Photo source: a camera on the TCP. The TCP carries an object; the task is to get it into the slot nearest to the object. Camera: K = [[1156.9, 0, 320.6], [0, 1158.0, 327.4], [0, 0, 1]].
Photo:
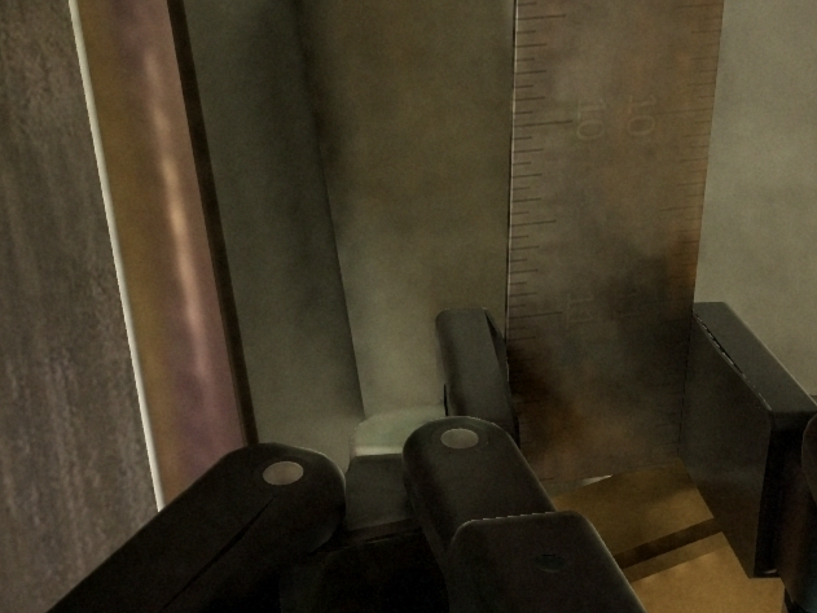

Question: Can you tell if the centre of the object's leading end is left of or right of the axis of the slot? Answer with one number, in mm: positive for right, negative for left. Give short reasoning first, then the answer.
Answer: Leading end at [589, 476], slot at [660, 546]
Gap along the axis ≈ 9.0 mm
Pushed straight in, it lands at [602, 527]
Its miss has a component of 51.6 px left
Scale that way ≈ 7.27 px/mm
Offset = 51.6 / 7.27 = 7.1 mm
Answer: -7.1

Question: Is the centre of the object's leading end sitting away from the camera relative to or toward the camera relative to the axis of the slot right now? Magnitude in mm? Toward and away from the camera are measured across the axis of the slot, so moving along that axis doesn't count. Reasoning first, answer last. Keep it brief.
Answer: Leading end at [589, 476], slot at [660, 546]
Gap along the axis ≈ 9.0 mm
Pushed straight in, it lands at [602, 527]
Its miss has a component of 29.5 px away from the camera
Scale that way ≈ 4.36 px/mm
Offset = 29.5 / 4.36 = 6.8 mm
Answer: away, 6.8 mm

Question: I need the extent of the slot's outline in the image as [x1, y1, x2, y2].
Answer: [560, 504, 761, 589]

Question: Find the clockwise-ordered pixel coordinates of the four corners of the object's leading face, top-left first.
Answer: [499, 486], [673, 462], [677, 466], [502, 490]

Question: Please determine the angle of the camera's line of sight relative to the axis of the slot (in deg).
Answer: 53°

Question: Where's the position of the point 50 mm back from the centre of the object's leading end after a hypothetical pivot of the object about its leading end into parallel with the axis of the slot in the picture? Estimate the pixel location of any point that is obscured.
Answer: [502, 146]
